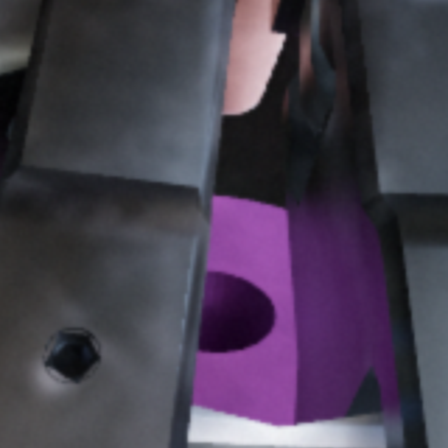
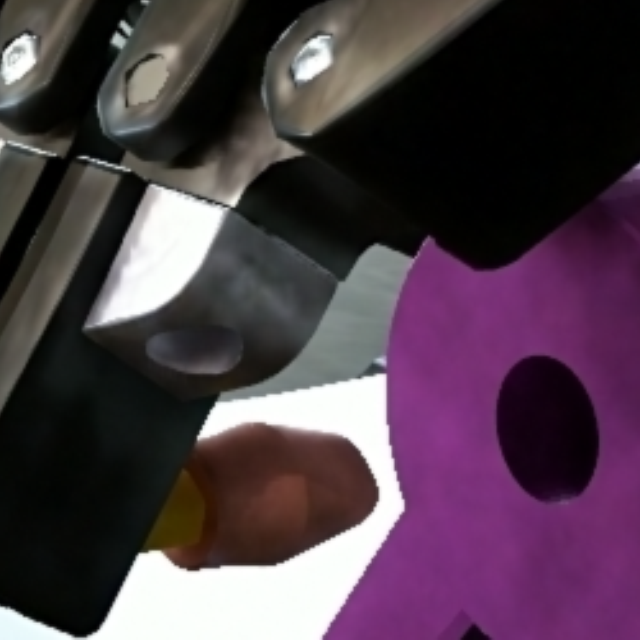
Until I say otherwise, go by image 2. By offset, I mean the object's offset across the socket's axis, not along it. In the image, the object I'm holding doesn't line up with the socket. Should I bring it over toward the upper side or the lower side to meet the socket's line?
upper

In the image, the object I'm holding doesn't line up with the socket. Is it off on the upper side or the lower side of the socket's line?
lower

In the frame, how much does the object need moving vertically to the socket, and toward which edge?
0.8 mm, toward the top edge

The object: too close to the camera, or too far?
Too close

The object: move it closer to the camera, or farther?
Farther

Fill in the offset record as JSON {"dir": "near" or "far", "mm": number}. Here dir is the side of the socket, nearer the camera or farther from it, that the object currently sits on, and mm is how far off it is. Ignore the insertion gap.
{"dir": "near", "mm": 1.4}
